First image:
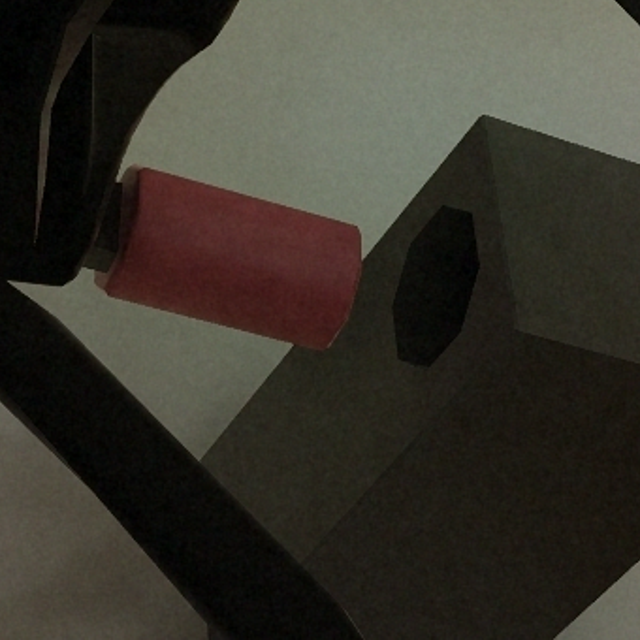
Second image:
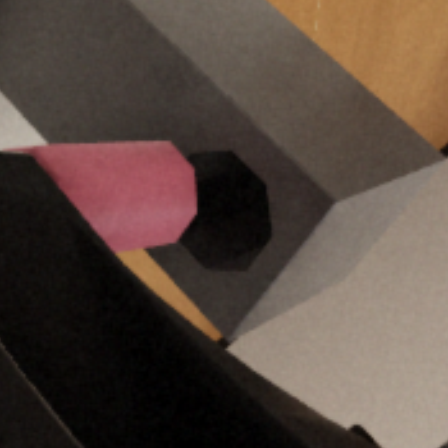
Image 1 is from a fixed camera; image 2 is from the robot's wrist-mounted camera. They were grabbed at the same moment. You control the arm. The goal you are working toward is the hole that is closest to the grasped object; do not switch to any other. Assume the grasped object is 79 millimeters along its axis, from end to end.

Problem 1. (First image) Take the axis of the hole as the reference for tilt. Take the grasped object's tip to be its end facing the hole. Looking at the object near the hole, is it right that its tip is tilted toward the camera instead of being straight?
Yes

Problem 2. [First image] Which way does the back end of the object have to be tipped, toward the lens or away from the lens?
Toward the lens

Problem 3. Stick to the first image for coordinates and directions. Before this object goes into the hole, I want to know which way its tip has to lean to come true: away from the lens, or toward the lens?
Away from the lens

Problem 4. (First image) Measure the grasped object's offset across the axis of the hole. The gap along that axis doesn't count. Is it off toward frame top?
No

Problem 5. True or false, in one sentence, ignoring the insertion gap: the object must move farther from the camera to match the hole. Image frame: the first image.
False, it must not move farther from the camera.
